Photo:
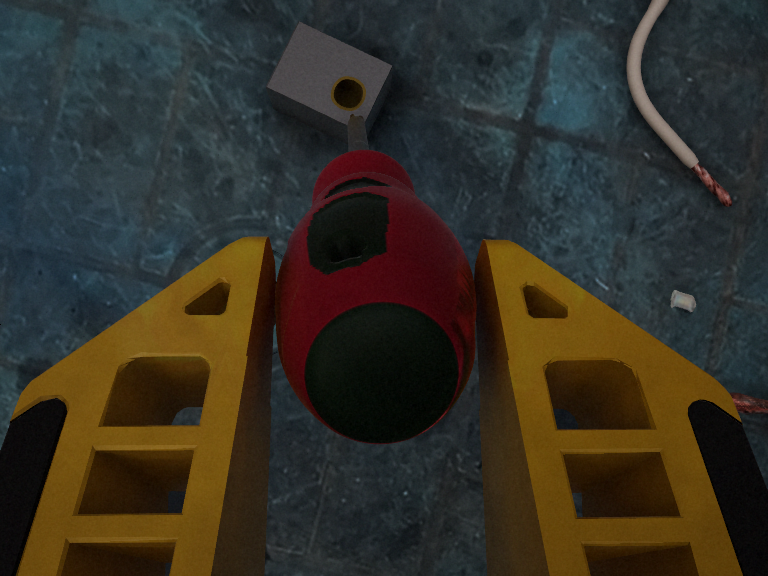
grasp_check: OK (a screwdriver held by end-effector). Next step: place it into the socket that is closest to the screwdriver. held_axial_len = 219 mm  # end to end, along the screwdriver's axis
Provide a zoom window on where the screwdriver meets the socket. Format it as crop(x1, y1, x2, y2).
crop(280, 40, 410, 170)
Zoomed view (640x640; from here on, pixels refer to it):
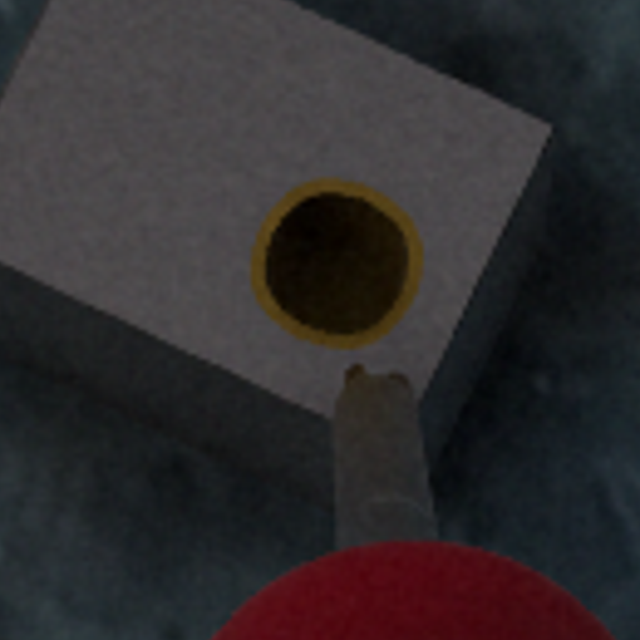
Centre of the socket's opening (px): [336, 263]
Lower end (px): [371, 389]
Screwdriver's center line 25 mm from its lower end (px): [376, 442]
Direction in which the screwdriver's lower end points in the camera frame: [-0.04, -0.32, 0.95]
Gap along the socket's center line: 1.7 mm
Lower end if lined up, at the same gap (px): [336, 257]
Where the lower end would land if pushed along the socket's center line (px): [371, 395]
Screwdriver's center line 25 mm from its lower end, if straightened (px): [370, 291]
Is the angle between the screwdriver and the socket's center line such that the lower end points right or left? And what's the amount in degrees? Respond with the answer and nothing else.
0°
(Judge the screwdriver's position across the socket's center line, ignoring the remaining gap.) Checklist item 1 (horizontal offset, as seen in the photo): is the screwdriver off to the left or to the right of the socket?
Right
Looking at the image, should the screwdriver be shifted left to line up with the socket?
Yes
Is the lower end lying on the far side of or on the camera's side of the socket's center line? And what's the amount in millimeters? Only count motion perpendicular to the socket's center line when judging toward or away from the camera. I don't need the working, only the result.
Camera's side, 9.7 mm
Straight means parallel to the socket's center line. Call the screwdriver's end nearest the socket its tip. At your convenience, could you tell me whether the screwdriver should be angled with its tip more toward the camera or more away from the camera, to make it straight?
Toward
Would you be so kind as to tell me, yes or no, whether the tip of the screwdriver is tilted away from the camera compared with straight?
Yes
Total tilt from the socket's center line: 23°
